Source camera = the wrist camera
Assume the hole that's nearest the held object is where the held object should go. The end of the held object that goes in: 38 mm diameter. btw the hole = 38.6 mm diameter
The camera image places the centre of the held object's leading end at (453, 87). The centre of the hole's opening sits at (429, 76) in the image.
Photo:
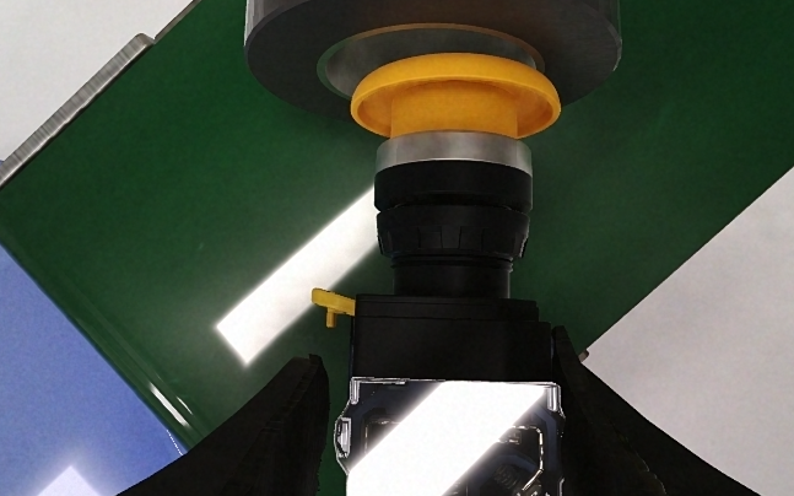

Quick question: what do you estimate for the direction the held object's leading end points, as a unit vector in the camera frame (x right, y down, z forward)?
[0.03, -0.98, 0.20]
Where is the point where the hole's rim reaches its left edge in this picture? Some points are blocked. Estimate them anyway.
(327, 77)
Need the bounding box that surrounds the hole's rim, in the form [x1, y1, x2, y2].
[325, 28, 535, 110]
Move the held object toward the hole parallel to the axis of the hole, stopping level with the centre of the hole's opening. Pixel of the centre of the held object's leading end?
(453, 77)
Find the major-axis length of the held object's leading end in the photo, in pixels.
192
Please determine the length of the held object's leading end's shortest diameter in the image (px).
74
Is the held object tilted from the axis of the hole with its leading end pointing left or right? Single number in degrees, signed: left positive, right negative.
-1
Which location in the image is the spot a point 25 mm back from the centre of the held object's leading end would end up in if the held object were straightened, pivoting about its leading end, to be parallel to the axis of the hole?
(454, 220)
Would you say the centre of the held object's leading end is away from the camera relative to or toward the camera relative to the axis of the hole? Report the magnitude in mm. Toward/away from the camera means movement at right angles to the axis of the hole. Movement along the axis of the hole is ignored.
1 mm away
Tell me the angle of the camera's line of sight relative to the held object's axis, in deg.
68
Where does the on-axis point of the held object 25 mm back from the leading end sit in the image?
(452, 219)
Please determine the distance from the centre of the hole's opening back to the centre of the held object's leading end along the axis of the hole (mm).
2
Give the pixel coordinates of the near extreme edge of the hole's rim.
(427, 27)
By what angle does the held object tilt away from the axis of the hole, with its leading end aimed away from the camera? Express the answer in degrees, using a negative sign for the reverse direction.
+1
